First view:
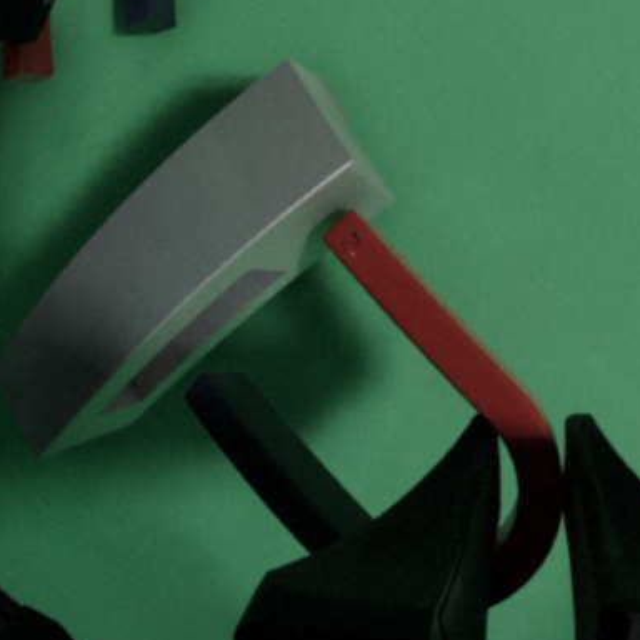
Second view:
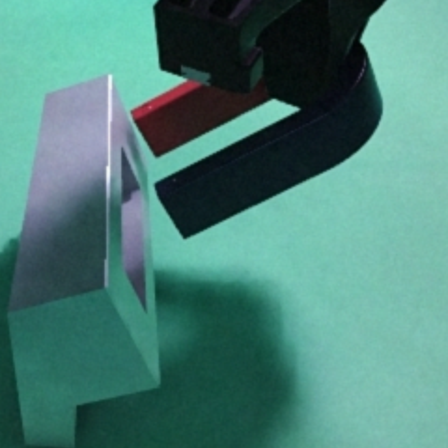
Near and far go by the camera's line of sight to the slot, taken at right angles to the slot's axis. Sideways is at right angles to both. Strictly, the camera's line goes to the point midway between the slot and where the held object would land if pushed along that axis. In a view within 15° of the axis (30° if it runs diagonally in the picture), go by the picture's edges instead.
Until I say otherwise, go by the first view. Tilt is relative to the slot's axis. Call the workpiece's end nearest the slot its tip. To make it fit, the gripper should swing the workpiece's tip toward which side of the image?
Right
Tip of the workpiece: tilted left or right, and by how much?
Left by 4°
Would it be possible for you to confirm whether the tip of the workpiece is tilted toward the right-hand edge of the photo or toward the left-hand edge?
It is tilted toward the left-hand edge.
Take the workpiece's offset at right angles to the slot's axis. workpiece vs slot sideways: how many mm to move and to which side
24 mm, left
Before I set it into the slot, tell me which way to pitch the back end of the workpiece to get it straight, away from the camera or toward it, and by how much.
Away from the camera by 10°
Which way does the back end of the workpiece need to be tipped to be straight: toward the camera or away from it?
The back end needs to be tipped away from the camera.
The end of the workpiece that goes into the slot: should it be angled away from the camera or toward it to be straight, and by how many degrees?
Toward the camera, 10°
